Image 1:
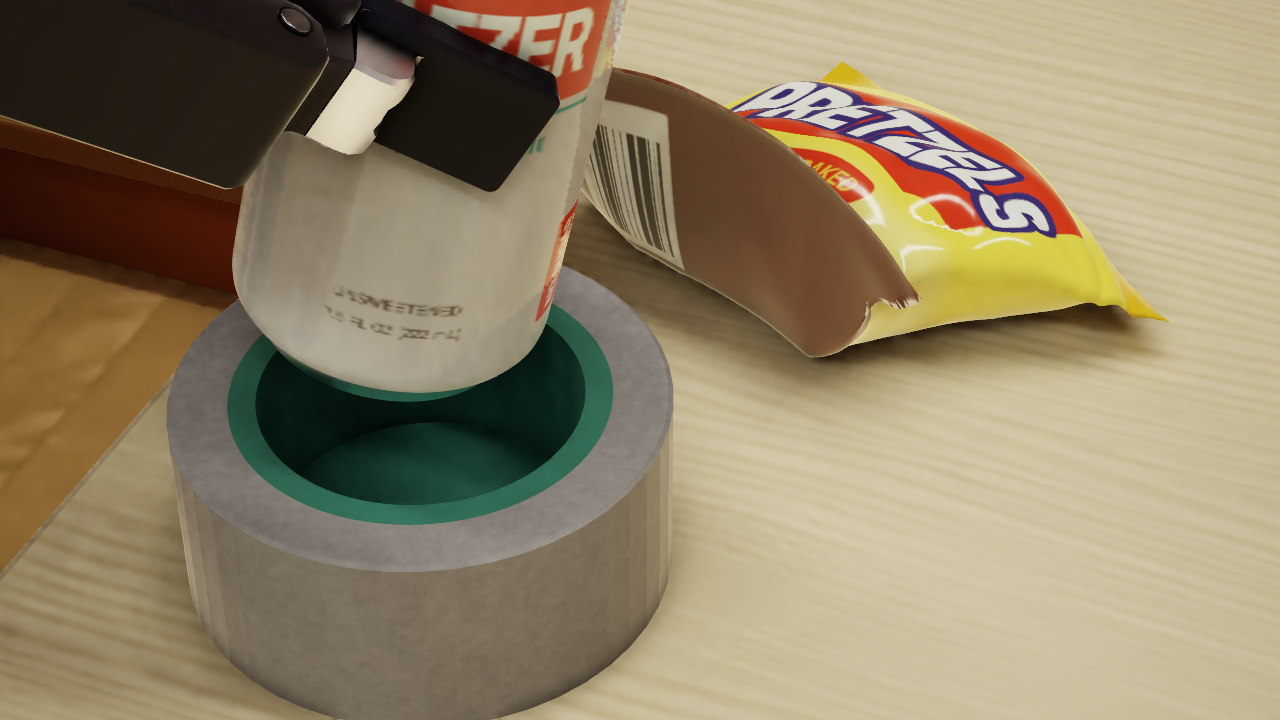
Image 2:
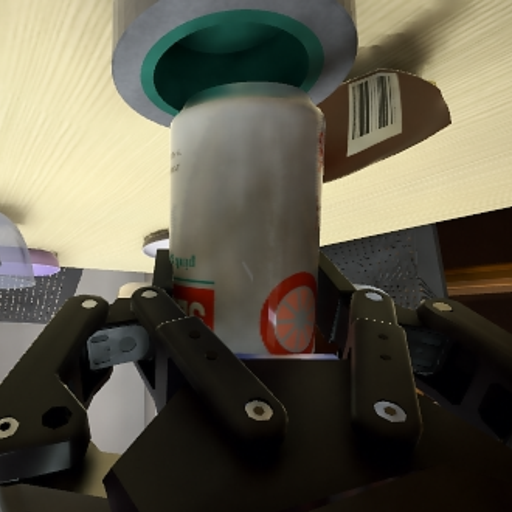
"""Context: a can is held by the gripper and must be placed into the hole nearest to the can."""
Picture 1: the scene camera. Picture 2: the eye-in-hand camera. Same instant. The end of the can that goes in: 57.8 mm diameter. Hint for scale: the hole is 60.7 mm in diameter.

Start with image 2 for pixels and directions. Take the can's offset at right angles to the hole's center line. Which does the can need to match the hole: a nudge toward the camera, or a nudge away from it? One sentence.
It needs a nudge away from the camera.

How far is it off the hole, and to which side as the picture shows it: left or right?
6.1 mm to the right

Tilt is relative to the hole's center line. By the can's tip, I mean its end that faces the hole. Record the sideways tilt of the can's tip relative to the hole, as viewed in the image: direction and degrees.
Right, 3°

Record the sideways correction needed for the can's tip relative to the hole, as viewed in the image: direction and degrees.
Left, 3°

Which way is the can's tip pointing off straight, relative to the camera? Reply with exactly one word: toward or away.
toward

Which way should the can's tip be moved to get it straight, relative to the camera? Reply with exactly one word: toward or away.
away

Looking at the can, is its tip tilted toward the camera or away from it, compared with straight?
toward
